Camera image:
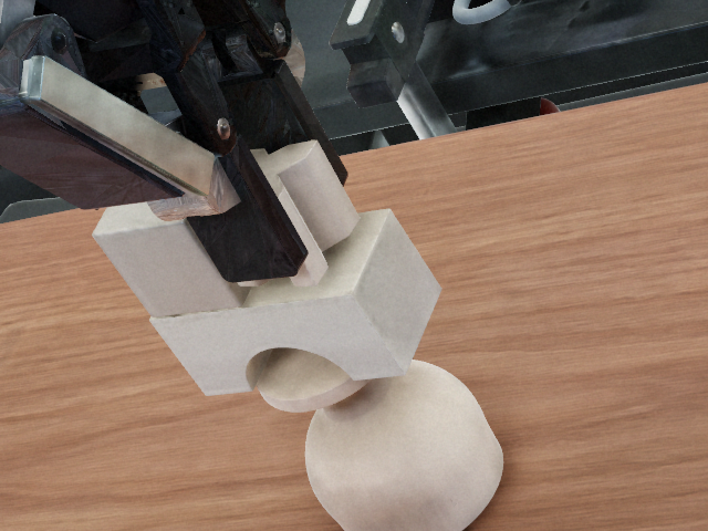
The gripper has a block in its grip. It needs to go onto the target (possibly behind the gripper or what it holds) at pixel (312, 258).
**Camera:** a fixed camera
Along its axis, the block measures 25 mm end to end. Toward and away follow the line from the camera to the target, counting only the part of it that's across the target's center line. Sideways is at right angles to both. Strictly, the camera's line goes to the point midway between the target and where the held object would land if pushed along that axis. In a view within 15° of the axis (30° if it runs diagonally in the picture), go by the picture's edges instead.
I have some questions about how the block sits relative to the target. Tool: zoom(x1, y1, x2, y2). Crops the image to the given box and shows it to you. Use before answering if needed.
zoom(110, 110, 450, 450)
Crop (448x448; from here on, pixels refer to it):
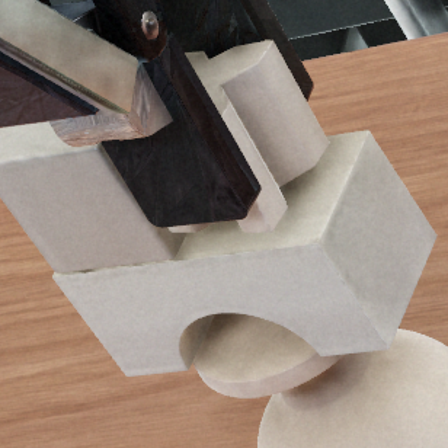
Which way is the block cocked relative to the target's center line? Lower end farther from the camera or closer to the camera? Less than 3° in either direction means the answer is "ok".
ok
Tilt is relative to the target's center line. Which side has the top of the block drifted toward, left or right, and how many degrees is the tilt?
Right, 3°
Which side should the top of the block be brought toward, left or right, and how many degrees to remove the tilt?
Left, 3°
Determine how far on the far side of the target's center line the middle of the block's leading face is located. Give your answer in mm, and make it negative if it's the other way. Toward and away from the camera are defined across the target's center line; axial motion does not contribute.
-2.4
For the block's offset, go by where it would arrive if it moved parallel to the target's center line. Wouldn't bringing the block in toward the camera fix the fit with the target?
No
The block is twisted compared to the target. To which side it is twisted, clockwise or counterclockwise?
Clockwise
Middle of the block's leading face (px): (250, 188)
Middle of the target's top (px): (266, 195)
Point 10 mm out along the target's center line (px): (240, 156)
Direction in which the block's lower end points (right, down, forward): [0.41, 0.73, 0.54]
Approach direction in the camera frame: [0.46, 0.70, 0.55]
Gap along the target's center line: 4.8 mm
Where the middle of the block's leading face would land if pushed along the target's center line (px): (262, 206)
